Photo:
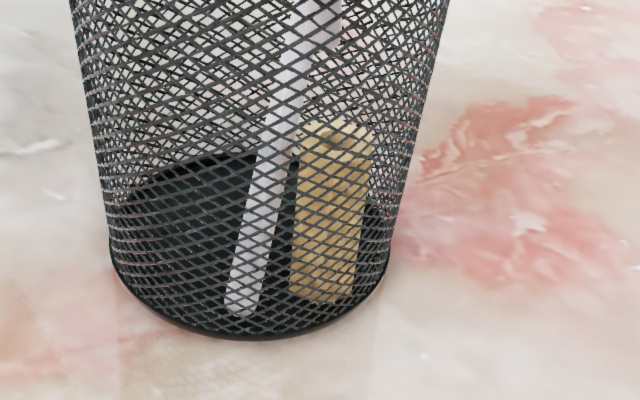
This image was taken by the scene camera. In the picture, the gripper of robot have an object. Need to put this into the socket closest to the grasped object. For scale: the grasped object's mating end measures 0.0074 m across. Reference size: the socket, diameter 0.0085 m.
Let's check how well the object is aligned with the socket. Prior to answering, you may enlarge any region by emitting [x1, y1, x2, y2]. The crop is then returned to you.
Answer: [210, 0, 400, 190]
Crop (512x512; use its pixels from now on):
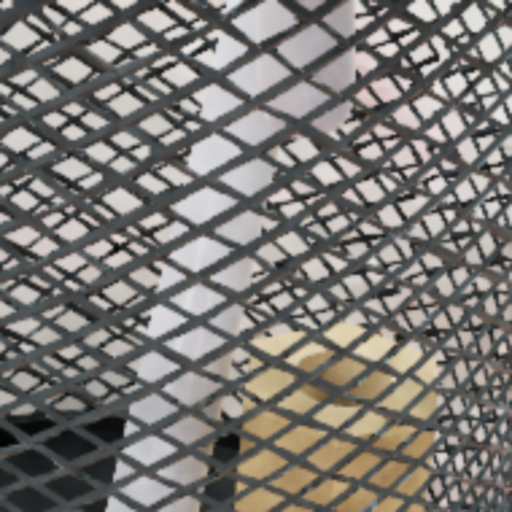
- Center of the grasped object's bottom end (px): [307, 134]
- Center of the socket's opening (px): [342, 378]
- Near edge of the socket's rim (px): [340, 406]
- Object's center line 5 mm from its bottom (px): [306, 74]
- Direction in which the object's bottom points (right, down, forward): [0.01, 0.78, 0.62]
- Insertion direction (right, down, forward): [-0.08, 0.79, 0.61]
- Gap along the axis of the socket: 22.1 mm
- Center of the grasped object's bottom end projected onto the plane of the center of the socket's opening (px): [284, 372]
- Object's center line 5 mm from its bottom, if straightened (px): [312, 74]
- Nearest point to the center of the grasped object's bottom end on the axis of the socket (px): [370, 141]
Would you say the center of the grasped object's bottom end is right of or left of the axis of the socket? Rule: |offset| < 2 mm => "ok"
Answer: Left
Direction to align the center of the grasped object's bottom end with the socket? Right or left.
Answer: Right
